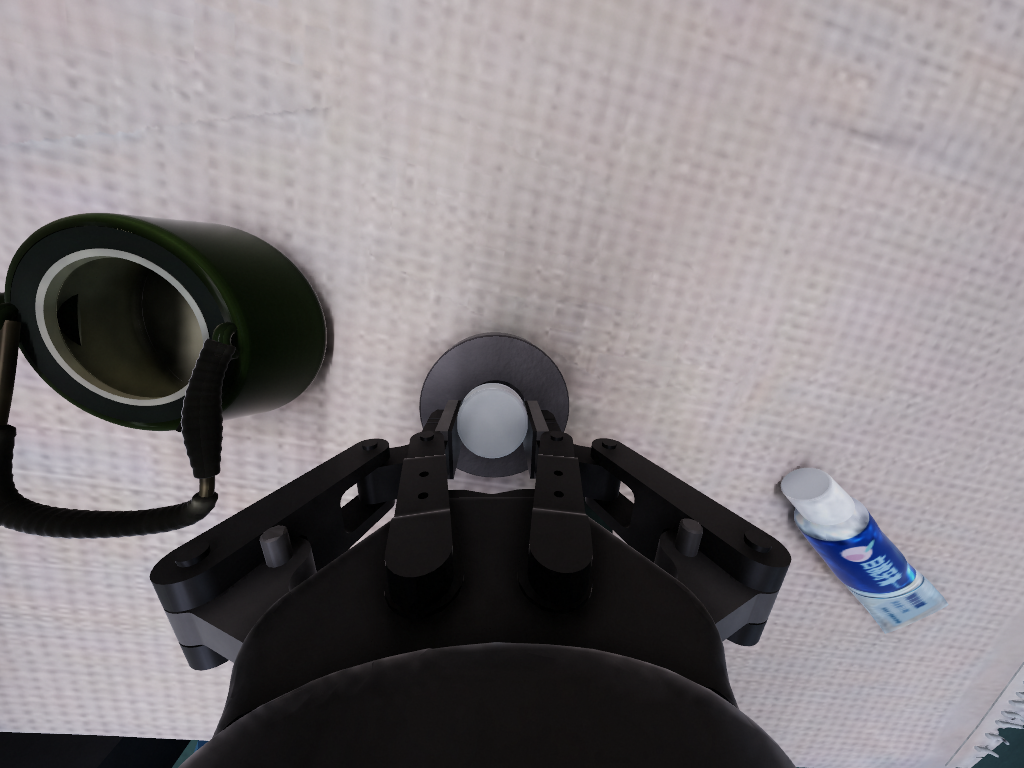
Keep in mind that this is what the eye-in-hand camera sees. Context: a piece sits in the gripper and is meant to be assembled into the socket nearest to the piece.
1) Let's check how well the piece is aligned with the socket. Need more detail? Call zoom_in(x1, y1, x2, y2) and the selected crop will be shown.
zoom_in(440, 330, 570, 460)
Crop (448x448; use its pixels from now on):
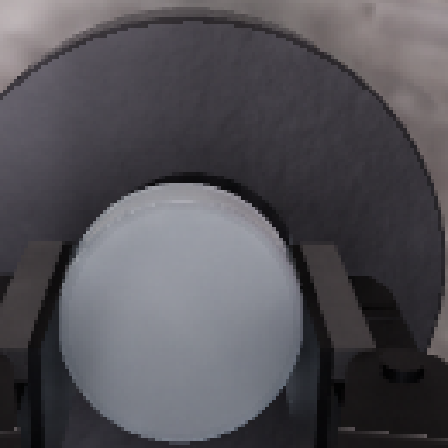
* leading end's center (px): (181, 296)
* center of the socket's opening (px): (191, 277)
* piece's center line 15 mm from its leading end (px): (181, 313)
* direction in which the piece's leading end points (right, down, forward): [-0.06, -0.05, 1.00]
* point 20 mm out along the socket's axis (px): (194, 321)
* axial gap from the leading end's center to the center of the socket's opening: 14.6 mm
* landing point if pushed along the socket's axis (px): (181, 266)
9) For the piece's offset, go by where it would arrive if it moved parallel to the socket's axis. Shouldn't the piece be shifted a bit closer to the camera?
No
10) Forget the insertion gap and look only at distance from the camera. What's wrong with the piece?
Too close to the camera.
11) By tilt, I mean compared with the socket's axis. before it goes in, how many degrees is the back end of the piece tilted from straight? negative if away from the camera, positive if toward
+11°
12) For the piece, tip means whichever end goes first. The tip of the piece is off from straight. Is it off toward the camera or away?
away
